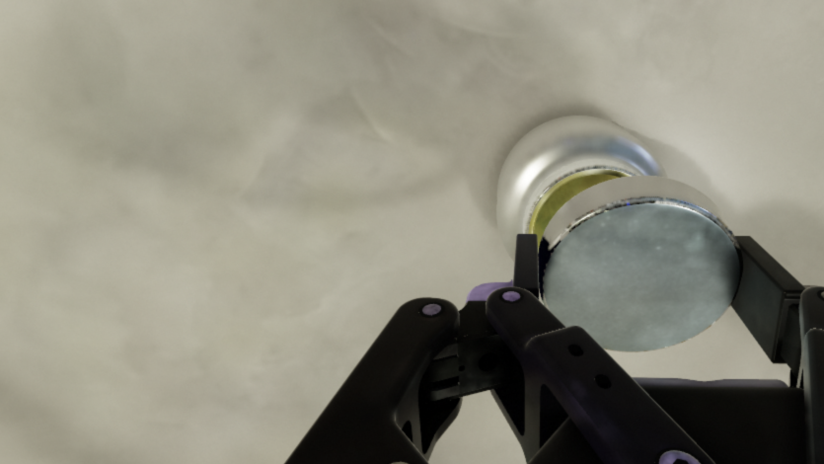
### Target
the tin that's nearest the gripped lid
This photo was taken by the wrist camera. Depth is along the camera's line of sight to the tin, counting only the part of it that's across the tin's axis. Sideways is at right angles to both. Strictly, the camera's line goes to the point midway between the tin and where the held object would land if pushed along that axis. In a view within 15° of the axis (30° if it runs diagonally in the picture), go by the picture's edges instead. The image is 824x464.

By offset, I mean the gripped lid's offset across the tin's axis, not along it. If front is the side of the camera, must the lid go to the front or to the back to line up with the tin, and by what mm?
To the back, 3.9 mm.
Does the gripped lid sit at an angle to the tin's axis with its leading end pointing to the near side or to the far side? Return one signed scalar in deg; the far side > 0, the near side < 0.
-10.1
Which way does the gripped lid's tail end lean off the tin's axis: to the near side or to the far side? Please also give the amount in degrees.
Far side, 10.1 degrees
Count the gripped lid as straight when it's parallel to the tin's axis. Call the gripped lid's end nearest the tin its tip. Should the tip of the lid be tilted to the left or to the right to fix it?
The tip should be tilted to the left.
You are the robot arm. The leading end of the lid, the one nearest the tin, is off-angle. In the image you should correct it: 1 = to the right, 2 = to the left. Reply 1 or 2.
2
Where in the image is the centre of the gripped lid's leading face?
[632, 256]
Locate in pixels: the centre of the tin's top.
[596, 235]
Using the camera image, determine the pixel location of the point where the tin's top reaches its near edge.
[562, 174]
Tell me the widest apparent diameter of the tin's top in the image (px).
144 px
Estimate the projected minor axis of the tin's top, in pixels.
131 px
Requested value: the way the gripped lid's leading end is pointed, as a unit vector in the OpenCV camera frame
[0.02, -0.49, 0.87]
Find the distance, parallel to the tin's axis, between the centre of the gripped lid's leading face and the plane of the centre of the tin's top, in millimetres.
35.6 mm
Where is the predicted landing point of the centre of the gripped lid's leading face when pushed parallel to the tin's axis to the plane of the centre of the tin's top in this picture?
[609, 218]
